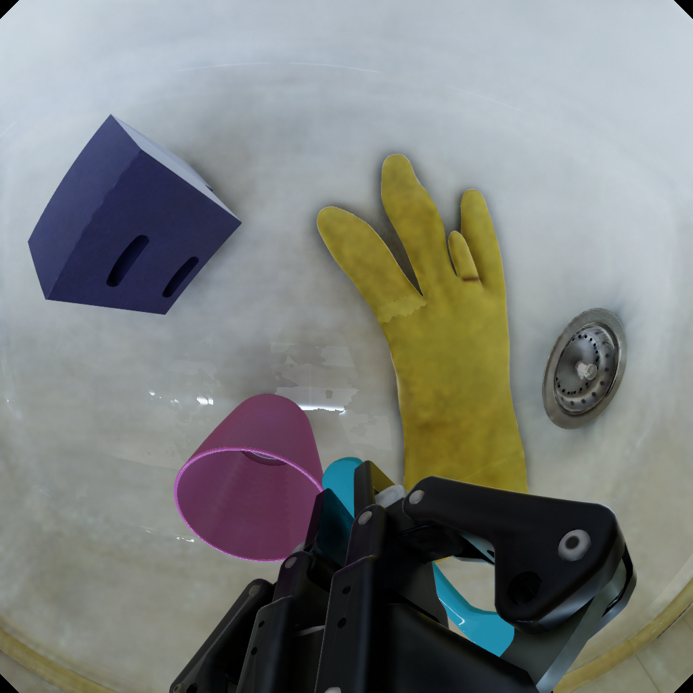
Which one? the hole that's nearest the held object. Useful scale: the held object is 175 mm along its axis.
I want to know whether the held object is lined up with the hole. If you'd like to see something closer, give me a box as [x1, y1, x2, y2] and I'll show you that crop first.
[80, 230, 440, 590]
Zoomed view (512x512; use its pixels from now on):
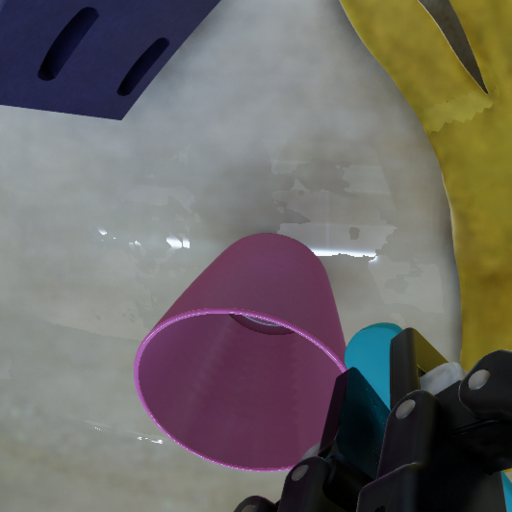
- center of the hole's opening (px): (141, 67)
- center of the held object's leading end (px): (359, 330)
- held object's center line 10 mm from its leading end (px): (378, 356)
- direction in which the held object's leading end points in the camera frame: [-0.60, -0.75, 0.27]
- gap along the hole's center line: 115 mm
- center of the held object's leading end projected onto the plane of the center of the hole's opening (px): (143, 78)

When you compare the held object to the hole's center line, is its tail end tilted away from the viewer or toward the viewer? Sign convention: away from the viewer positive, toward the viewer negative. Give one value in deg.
-7.6

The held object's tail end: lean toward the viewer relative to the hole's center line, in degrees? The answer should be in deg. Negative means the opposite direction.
7.6

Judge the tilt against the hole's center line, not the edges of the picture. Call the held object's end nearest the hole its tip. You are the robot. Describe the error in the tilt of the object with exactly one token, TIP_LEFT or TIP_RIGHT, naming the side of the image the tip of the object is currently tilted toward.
TIP_RIGHT

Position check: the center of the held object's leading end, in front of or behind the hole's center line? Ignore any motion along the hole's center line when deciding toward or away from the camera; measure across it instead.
behind
